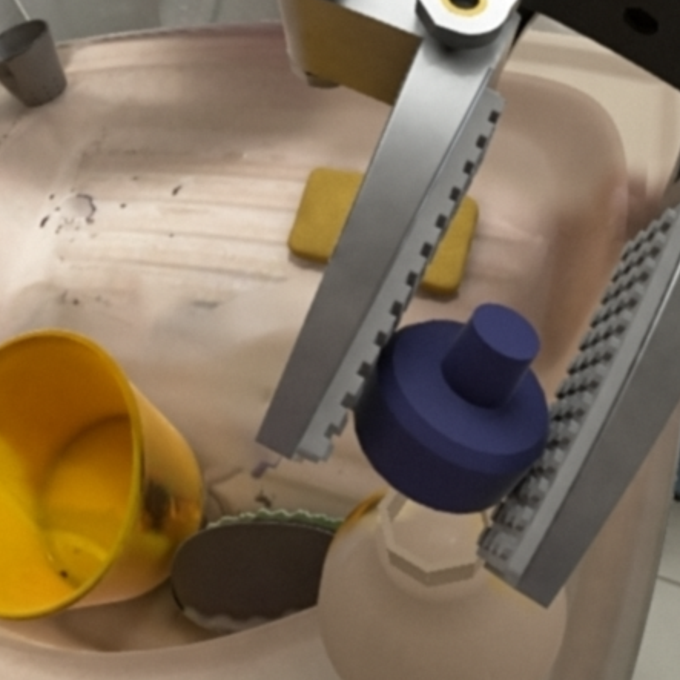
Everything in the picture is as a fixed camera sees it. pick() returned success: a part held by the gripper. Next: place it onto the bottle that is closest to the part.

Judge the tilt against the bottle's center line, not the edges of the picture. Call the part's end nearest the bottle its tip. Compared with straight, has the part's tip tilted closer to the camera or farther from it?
Closer to the camera.
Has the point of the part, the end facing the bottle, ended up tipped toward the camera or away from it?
Toward the camera
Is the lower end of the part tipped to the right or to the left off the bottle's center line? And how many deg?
Left, 25.3 deg
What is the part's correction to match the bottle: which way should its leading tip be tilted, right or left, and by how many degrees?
Right, 25.3 degrees
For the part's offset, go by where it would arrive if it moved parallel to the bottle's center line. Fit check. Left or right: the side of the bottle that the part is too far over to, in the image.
Right
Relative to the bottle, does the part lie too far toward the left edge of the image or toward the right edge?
It lies too far toward the right edge.
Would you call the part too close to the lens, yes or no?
No
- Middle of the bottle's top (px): (437, 514)
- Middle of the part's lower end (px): (438, 436)
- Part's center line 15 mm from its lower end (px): (483, 367)
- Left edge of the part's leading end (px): (352, 417)
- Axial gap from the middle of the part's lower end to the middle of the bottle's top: 20.3 mm
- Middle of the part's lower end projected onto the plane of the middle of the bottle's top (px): (442, 501)
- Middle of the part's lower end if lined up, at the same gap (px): (432, 451)
